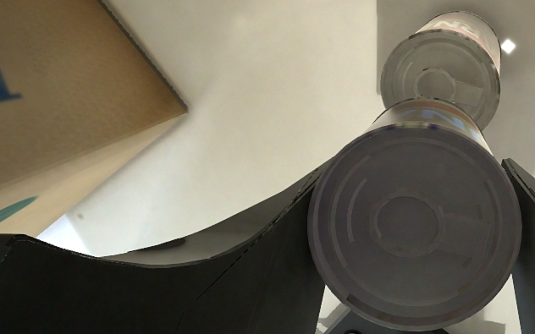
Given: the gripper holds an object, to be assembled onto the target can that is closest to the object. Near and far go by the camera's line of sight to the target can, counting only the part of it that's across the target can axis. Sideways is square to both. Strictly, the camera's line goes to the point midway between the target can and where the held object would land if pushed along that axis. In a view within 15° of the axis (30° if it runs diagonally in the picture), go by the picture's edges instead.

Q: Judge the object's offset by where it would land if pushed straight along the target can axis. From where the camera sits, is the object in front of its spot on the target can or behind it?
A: behind

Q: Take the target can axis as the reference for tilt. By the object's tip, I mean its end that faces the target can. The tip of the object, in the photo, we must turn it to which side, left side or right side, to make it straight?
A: right

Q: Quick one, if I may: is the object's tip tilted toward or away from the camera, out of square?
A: Away
